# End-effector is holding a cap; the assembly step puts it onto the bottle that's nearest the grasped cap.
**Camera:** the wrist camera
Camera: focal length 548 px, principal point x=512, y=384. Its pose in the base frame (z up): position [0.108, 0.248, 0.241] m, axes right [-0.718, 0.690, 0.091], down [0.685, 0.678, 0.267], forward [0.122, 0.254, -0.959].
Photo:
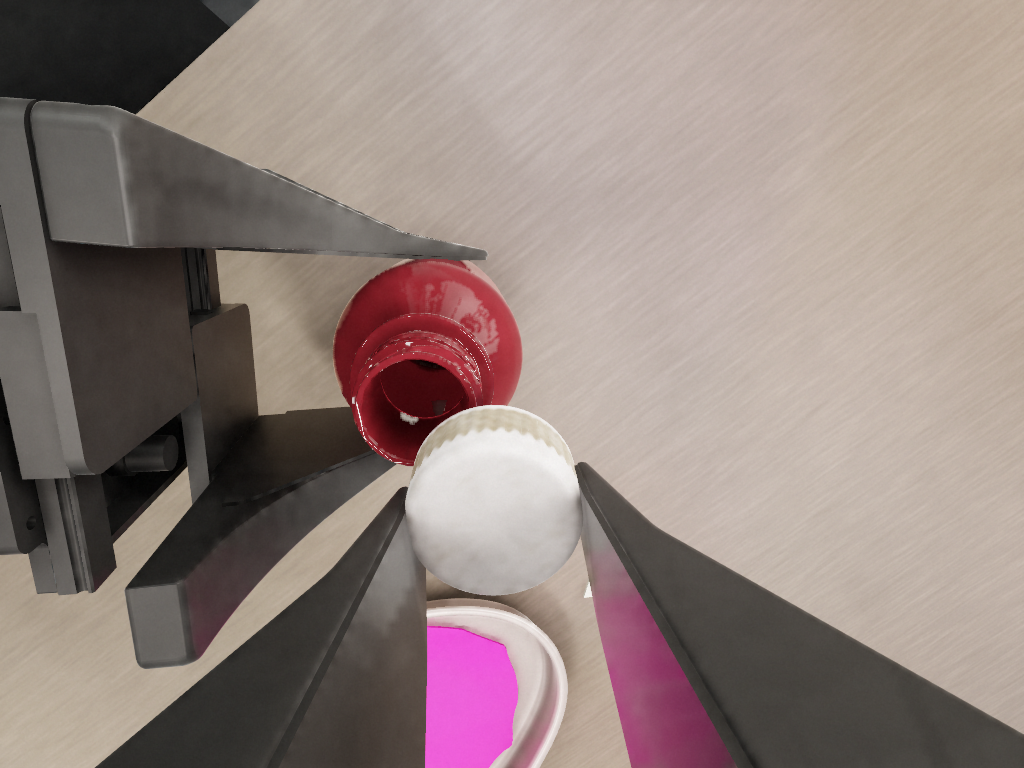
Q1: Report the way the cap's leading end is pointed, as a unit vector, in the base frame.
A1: [-0.09, -0.01, -1.00]
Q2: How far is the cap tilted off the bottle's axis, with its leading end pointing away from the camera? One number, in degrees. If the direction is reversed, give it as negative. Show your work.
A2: If it were straight, the cap would be seen about 26° from end-on
It's seen about 30° from end-on
Its rear end leans 30 - 26 = 4° away from the camera, so its leading end points toward the camera
Answer: -4
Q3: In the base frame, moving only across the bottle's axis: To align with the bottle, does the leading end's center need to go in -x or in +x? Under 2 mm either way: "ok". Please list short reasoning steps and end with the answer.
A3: Move right ≈ -15.4 mm, along [-0.68, 0.73, 0.00]
Move away from the camera ≈ -9.1 mm, along [0.73, 0.68, 0.00]
x: -15.4 × -0.68 + -9.1 × 0.73 = 3.8 mm
Answer: +x
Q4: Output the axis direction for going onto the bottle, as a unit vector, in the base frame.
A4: [0.00, 0.00, -1.00]
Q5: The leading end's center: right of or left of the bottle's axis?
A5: Right
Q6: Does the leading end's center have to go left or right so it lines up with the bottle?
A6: Left
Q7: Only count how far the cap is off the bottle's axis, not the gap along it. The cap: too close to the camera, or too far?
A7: Too far
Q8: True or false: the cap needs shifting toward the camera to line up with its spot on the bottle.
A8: True
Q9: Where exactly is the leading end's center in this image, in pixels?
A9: x=494, y=479
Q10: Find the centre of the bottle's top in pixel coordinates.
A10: x=416, y=411
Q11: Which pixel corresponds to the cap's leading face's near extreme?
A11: x=498, y=404
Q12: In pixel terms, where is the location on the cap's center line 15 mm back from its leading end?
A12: x=494, y=526
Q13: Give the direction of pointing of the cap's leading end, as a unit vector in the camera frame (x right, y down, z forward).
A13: [-0.03, -0.34, 0.94]
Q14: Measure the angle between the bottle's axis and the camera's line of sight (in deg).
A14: 19°
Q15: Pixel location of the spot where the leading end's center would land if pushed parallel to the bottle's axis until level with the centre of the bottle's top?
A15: x=491, y=455
